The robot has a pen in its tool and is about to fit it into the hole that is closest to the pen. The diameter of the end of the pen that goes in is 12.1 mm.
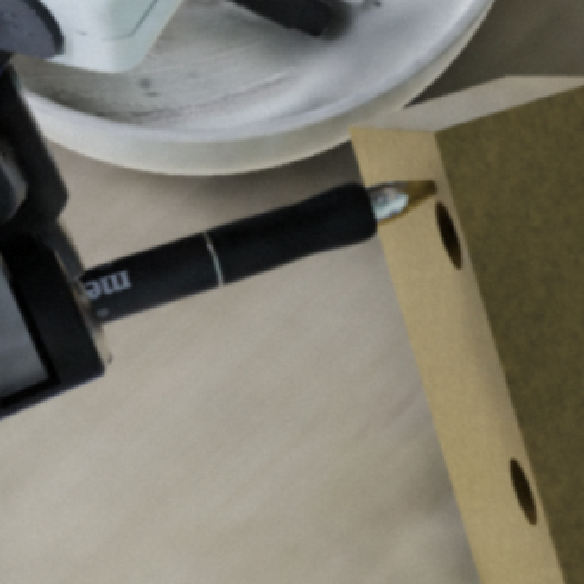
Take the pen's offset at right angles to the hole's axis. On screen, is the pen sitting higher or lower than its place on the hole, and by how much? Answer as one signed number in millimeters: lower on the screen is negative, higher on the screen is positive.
+10.0 mm

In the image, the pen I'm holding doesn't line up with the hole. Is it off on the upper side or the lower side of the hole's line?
upper
